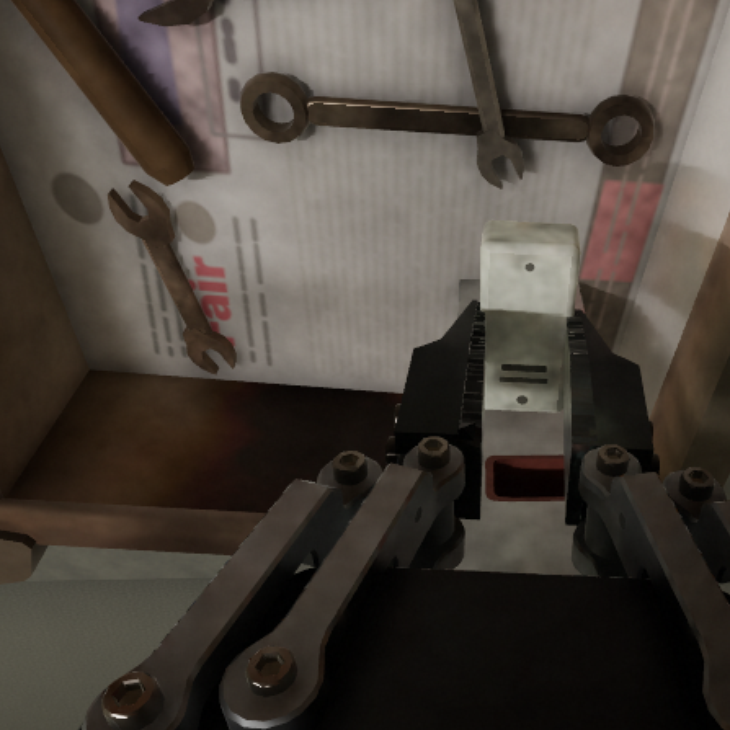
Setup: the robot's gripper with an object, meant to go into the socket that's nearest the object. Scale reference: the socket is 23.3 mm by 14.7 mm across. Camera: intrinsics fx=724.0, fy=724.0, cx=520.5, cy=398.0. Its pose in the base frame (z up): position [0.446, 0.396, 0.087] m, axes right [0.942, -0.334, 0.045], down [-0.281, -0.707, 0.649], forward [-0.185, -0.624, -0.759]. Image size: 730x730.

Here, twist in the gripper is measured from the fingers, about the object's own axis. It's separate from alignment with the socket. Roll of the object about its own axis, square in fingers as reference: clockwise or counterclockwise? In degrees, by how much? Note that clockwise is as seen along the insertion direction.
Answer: counterclockwise, 1°
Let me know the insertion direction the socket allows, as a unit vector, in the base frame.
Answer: [-0.37, -0.93, 0.00]
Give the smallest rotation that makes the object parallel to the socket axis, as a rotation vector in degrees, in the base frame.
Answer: [0, 0, 0]
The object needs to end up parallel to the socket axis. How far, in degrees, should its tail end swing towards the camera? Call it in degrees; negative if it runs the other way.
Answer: 1
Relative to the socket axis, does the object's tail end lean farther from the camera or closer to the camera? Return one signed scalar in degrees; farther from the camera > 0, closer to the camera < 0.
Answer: 1
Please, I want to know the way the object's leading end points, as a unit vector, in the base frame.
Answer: [-0.37, -0.93, 0.01]
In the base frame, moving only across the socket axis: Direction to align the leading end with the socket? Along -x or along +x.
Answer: +x
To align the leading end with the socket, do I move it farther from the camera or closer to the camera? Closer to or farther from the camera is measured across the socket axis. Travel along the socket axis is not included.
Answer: closer
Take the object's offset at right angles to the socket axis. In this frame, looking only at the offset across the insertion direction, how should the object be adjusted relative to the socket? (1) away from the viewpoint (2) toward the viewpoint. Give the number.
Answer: 2
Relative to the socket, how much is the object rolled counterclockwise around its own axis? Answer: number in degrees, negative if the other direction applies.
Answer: -4
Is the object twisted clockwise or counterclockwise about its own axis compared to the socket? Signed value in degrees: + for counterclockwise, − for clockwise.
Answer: -4
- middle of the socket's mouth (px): (535, 477)
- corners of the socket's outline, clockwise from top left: (493, 458), (574, 458), (579, 496), (494, 497)
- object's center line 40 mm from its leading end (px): (529, 263)
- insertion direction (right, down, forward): [-0.04, 0.76, 0.65]
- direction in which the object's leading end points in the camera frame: [-0.04, 0.77, 0.64]
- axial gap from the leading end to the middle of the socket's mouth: 24 mm
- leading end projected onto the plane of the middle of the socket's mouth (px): (518, 461)
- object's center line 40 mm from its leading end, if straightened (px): (528, 264)
